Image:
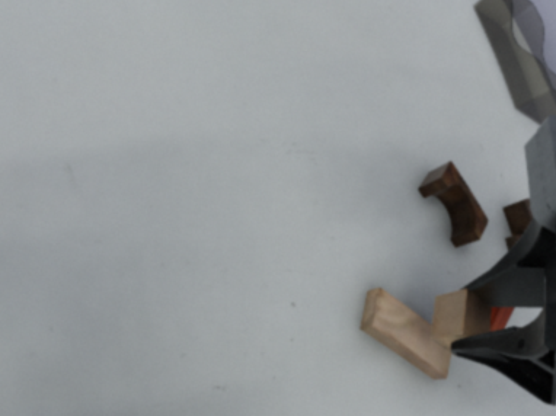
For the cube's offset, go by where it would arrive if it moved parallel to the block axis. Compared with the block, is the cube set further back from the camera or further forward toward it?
Further forward

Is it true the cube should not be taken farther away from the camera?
No

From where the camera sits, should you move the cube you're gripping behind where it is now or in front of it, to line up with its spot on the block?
Behind

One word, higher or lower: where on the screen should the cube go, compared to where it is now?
lower

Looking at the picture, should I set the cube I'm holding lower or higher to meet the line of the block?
lower
